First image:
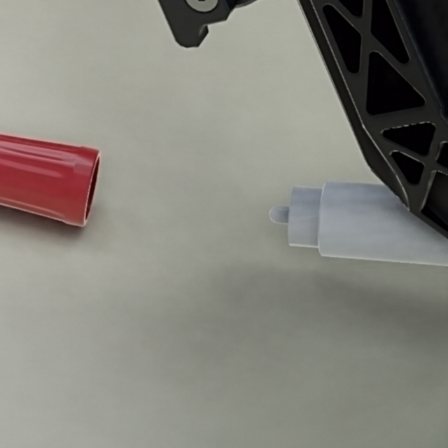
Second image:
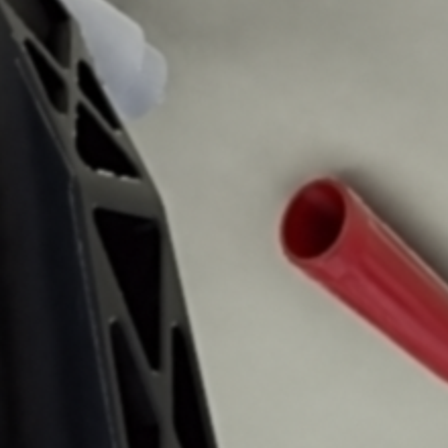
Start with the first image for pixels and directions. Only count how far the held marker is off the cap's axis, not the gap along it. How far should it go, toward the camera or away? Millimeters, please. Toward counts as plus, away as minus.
-2.5 mm

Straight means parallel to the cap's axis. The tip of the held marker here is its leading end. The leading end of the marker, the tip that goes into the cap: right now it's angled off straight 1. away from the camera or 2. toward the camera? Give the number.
1

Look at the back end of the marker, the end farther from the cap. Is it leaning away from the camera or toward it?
Toward it

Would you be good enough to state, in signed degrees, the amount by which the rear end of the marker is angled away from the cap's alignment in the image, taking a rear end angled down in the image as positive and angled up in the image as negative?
-7°

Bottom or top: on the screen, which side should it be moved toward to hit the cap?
bottom

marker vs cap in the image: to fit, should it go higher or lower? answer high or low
low

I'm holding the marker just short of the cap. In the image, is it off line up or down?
up
